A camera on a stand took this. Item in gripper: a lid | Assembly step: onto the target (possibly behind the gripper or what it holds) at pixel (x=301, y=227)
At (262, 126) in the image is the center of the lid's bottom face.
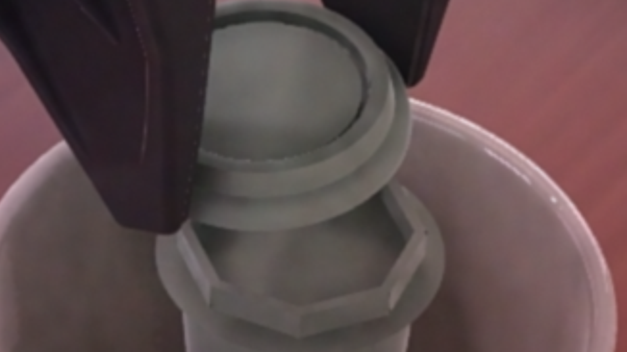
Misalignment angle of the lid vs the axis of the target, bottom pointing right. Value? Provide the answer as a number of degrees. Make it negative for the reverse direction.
2.9

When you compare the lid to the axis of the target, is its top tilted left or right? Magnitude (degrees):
left, 2.9 deg

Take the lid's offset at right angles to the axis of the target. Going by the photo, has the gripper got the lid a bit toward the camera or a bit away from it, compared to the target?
A bit away from the camera, 2 mm.

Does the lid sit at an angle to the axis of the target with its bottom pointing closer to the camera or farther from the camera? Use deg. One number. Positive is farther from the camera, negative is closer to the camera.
1.4

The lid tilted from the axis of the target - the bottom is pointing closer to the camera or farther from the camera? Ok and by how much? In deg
farther, 1.4 deg

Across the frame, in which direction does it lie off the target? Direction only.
left
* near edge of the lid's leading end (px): (258, 232)
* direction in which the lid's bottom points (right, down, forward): [0.01, 0.74, 0.67]
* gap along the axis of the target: 15 mm
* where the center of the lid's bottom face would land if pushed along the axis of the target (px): (259, 214)
